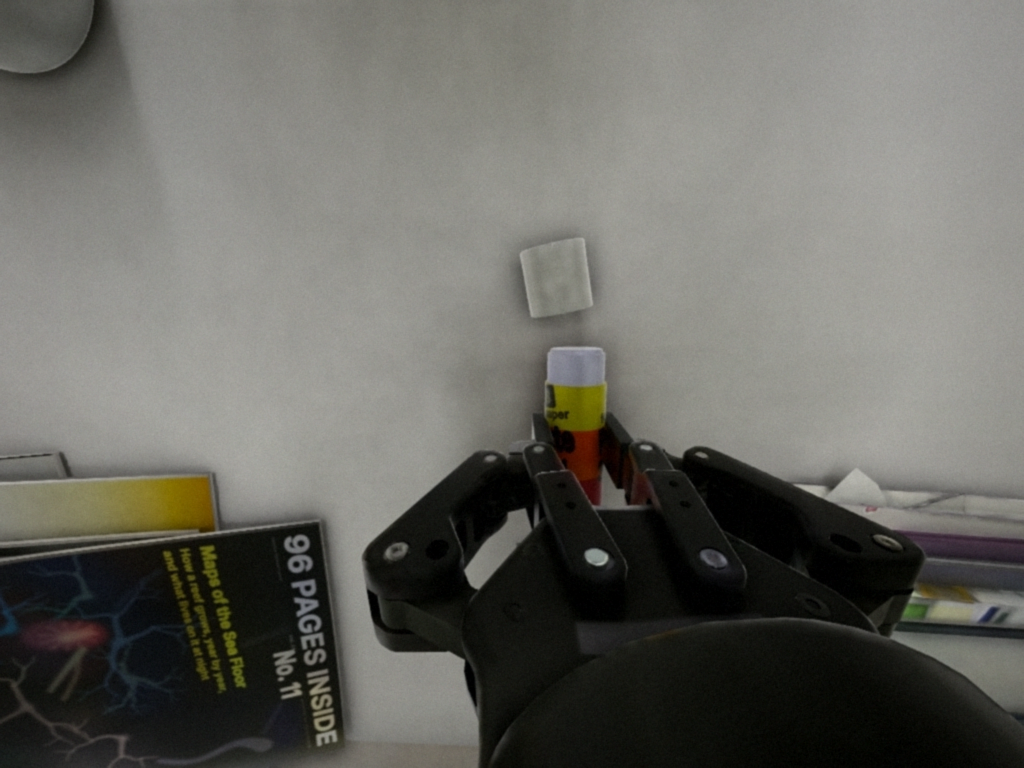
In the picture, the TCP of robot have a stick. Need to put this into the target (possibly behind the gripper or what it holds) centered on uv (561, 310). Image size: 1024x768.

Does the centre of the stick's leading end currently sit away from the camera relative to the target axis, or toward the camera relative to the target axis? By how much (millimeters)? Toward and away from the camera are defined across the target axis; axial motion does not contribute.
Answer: Hard to tell from this view: somewhere between 12.0 mm toward and 9.0 mm away. I'd look again from closer, or from another side.
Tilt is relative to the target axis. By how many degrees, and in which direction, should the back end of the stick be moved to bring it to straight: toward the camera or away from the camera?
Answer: 7.5°, away from the camera
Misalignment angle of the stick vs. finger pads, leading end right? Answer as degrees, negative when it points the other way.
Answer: 0.1
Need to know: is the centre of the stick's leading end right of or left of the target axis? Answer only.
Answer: Right
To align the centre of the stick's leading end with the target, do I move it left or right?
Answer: Left
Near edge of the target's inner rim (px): [561, 313]
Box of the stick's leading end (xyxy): [550, 346, 602, 350]
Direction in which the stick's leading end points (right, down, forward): [-0.01, -0.98, -0.18]
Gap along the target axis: 18.2 mm
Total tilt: 12.2°
